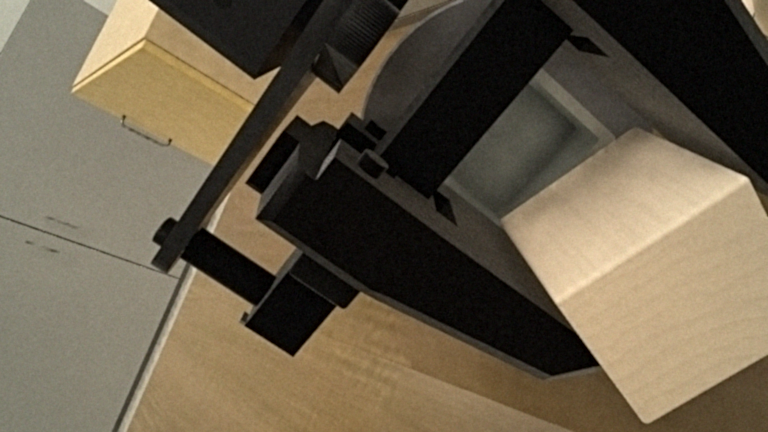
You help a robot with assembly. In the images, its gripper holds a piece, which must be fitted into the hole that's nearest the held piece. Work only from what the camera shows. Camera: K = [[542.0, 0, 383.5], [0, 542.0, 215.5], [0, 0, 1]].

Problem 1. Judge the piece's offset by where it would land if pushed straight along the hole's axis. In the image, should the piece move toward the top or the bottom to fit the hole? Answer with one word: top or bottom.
top
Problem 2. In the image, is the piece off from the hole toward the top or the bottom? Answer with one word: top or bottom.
bottom
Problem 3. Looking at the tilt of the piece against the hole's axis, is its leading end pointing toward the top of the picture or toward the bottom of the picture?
up
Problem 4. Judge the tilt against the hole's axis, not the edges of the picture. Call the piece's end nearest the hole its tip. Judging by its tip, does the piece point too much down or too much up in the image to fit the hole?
up
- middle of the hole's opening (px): (504, 147)
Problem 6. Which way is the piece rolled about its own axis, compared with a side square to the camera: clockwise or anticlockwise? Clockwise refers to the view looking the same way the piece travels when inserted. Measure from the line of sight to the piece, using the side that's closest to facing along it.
clockwise
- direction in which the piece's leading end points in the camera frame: [-0.07, -0.38, 0.92]
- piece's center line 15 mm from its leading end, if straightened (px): (634, 262)
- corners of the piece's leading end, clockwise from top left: (497, 219), (635, 124), (700, 240), (572, 322)
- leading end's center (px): (601, 230)
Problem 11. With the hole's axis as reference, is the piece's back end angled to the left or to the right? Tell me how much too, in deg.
7 degrees right
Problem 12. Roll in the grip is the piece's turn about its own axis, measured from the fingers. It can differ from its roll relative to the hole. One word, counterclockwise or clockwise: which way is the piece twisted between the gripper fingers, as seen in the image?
clockwise
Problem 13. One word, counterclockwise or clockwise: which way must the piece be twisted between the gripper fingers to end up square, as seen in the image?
counterclockwise
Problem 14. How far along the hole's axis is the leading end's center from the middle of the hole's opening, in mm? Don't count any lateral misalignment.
Unclear when looking along the axis: about 15 to 28 mm. A side view would help.
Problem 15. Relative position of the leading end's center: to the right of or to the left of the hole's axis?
right
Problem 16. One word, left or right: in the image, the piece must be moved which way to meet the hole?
left
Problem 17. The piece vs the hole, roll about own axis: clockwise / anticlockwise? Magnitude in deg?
13 degrees clockwise
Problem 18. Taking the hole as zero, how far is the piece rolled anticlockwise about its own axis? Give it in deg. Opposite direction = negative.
-13
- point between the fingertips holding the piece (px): (647, 255)
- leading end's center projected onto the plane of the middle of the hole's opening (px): (563, 193)
